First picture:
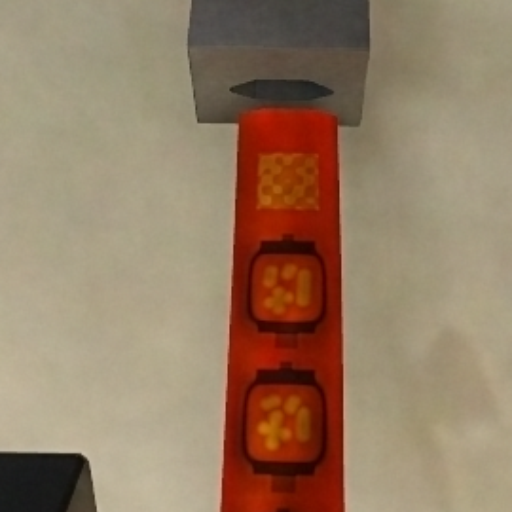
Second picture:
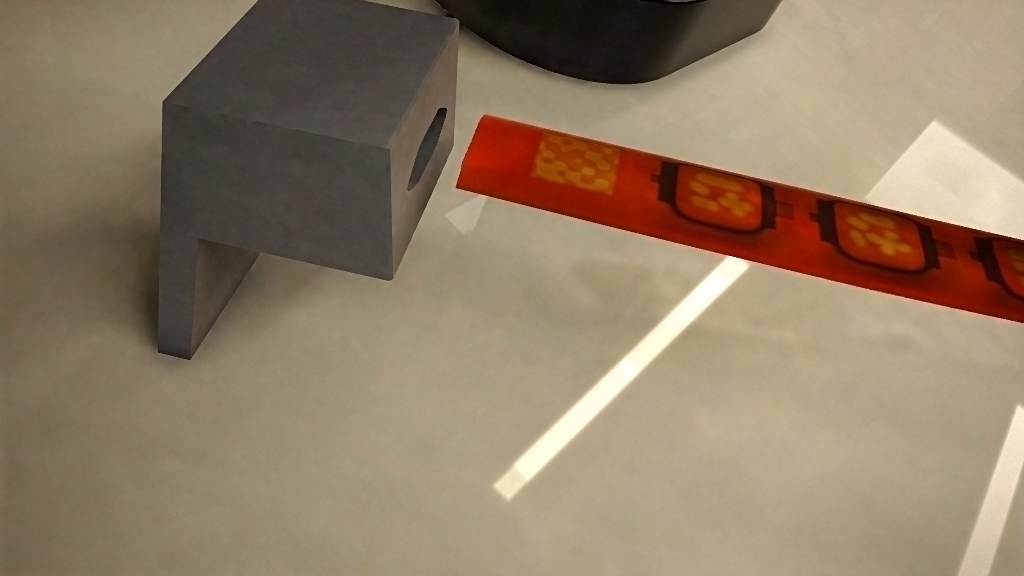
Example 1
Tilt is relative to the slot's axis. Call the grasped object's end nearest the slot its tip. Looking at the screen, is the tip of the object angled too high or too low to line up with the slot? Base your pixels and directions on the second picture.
Too high
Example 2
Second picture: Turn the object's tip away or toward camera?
away
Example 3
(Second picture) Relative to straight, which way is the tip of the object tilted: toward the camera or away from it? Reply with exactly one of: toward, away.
toward
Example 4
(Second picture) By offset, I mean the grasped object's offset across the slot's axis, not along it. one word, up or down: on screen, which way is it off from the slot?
up
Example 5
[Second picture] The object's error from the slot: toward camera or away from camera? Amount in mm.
Away from camera, 1.1 mm.
